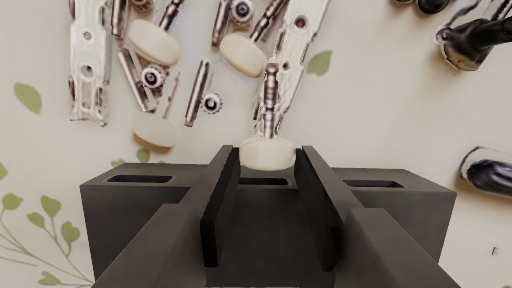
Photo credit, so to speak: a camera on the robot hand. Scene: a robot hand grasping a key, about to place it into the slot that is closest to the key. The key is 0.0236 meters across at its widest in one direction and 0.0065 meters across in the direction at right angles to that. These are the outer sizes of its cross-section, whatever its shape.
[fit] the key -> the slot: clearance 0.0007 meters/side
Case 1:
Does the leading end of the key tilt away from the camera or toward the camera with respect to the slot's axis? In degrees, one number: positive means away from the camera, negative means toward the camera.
6.5
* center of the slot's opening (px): (259, 181)
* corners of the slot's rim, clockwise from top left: (231, 177), (286, 178), (289, 185), (229, 184)
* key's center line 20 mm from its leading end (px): (268, 122)
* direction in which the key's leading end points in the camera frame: [-0.02, 0.95, 0.32]
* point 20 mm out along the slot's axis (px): (260, 135)
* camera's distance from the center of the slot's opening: 8.8 cm
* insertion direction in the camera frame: [-0.03, 0.98, 0.21]
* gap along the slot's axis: 6.1 mm
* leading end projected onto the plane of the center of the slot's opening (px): (265, 181)
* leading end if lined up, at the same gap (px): (259, 167)
